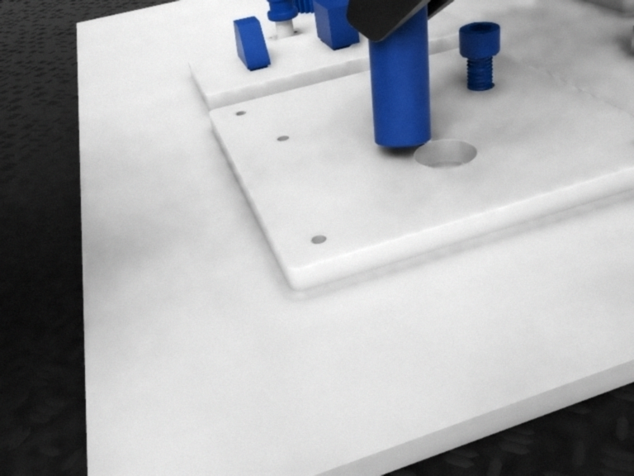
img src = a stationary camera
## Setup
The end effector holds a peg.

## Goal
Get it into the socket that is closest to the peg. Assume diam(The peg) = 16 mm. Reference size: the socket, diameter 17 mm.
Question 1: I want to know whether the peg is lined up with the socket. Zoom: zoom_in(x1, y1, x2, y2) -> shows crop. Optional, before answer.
zoom_in(290, 10, 500, 220)
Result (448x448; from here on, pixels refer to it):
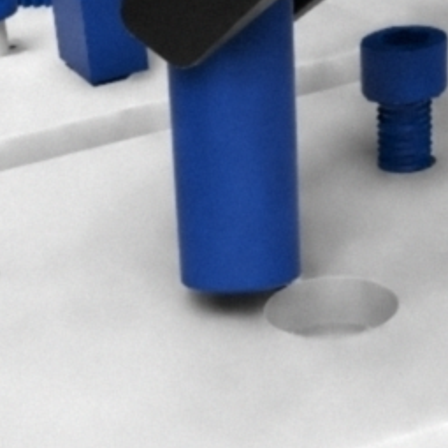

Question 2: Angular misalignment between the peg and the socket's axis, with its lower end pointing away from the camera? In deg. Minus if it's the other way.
-13

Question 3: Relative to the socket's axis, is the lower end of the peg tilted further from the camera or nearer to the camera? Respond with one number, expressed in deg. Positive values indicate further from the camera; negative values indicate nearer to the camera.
-13

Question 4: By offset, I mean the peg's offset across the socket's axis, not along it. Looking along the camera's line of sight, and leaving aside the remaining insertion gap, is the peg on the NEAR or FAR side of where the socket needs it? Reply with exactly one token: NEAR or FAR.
FAR
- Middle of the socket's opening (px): (330, 305)
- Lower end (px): (240, 279)
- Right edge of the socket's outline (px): (398, 299)
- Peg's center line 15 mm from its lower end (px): (235, 165)
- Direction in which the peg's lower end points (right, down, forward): [0.09, 0.93, 0.35]
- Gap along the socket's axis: 3.5 mm
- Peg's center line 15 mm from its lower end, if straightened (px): (232, 172)
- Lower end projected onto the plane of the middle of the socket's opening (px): (242, 303)
